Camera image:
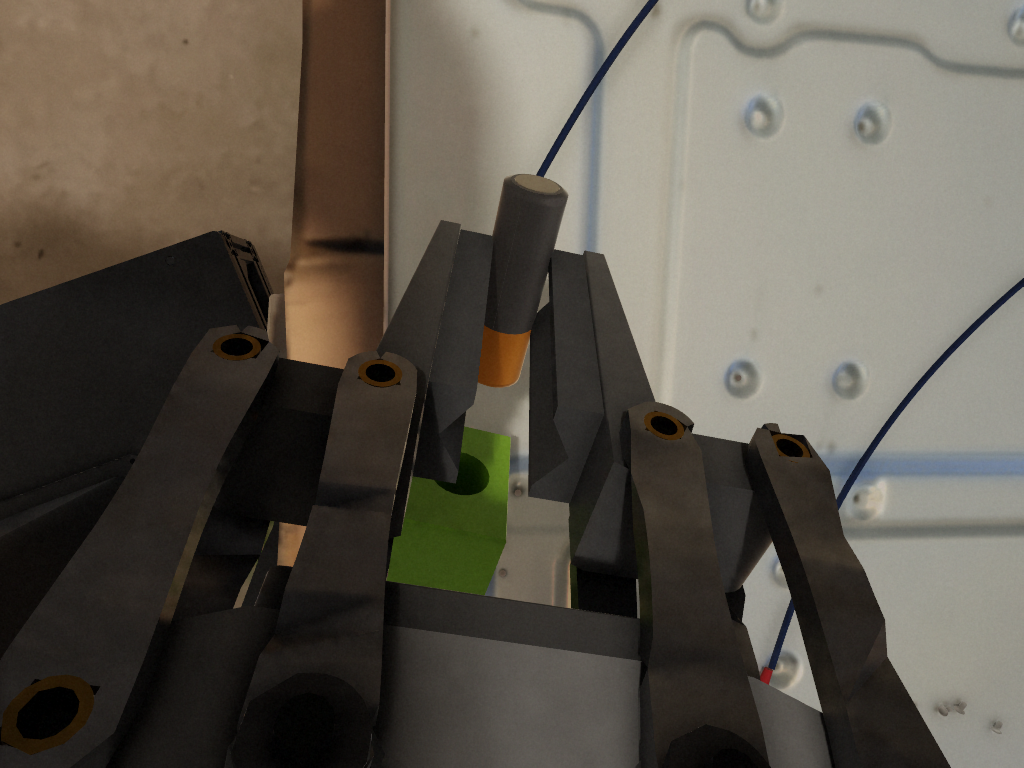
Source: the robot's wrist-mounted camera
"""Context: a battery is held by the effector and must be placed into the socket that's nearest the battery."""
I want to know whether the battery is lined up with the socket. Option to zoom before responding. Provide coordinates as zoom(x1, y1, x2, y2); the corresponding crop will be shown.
zoom(270, 160, 710, 600)
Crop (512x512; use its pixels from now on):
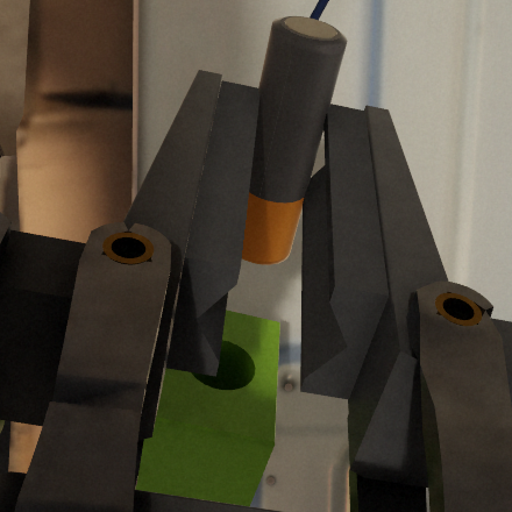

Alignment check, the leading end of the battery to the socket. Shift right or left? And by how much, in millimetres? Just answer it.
0 mm

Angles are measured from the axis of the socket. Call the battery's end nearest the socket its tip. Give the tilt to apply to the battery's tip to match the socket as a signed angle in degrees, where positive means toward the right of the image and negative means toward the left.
-3°

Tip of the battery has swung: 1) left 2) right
2

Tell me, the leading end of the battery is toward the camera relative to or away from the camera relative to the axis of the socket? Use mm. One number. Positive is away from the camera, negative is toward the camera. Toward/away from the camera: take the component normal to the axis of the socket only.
2

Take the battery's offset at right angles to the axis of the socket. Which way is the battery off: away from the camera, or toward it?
away

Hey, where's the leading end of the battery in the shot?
x=257, y=251

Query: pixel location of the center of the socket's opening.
x=221, y=363

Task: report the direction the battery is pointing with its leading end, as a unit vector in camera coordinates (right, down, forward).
[-0.21, 0.79, 0.57]

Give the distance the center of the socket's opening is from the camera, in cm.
18.6 cm

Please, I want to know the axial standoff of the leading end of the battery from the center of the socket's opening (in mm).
33 mm

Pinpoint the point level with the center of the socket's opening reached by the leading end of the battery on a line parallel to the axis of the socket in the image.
x=223, y=358

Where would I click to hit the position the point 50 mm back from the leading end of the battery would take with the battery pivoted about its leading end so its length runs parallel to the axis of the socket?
x=326, y=33

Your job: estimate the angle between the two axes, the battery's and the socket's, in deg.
3°
